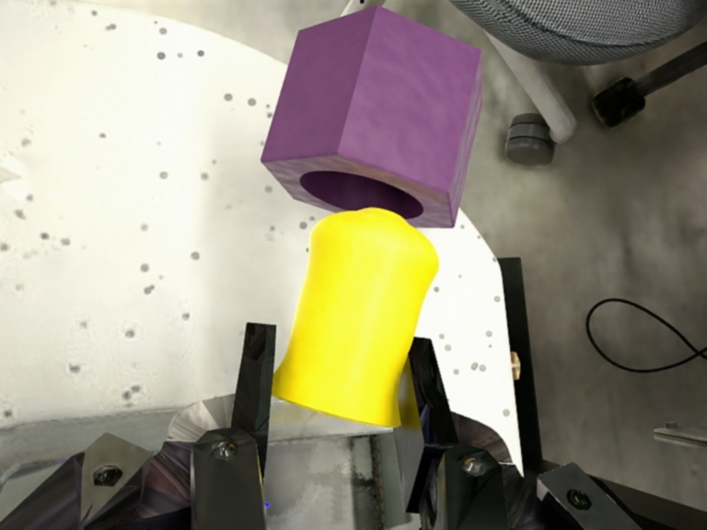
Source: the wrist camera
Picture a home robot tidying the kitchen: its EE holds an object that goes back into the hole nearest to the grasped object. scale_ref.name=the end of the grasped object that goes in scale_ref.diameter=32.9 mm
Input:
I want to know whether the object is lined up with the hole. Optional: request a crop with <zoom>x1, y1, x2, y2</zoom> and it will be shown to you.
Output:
<zoom>250, 140, 640, 530</zoom>
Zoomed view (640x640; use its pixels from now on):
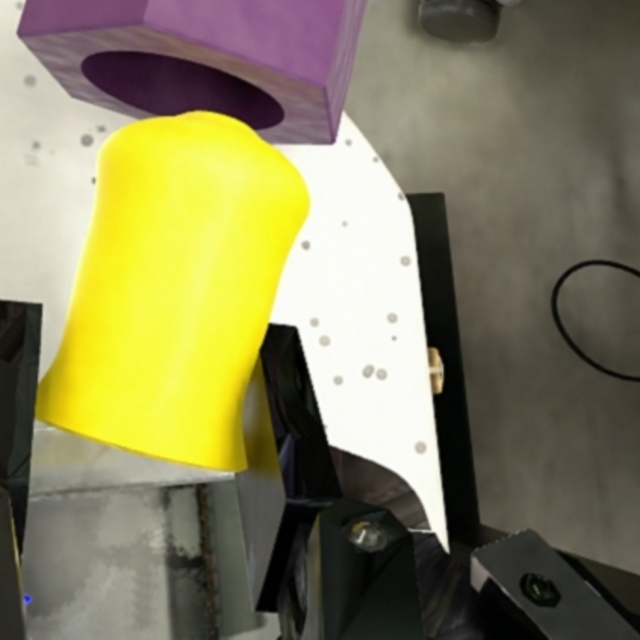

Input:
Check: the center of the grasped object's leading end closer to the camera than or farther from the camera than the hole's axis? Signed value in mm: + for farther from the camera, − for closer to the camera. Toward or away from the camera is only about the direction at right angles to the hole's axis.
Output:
-14

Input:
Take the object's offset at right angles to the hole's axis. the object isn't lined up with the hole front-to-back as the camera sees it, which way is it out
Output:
forward, toward the camera

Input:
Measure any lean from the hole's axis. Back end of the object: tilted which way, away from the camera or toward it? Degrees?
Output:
Away from the camera, 4°

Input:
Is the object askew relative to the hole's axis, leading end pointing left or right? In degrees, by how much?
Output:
right, 1°

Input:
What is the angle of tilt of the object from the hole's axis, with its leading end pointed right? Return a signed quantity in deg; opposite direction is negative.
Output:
1

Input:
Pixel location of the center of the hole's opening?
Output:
[182, 93]

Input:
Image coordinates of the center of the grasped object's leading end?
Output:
[221, 118]

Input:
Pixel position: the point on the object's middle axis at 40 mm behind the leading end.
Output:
[150, 375]

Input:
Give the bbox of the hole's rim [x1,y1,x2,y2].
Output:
[80, 50, 283, 130]

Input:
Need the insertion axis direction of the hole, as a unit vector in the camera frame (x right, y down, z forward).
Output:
[0.25, -0.95, 0.18]

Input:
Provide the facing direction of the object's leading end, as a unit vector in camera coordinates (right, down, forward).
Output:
[0.26, -0.96, 0.12]

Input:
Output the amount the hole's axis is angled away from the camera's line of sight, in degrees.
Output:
73°

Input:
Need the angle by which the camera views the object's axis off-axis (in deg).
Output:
78°

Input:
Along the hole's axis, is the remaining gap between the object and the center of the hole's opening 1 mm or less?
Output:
no

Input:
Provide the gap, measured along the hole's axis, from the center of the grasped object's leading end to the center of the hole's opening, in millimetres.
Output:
7 mm

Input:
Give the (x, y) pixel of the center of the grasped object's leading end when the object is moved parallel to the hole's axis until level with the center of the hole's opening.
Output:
[231, 78]

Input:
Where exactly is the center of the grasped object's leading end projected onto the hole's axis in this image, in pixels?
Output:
[172, 130]

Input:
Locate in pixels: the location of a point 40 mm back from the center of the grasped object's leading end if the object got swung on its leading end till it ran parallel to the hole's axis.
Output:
[155, 376]
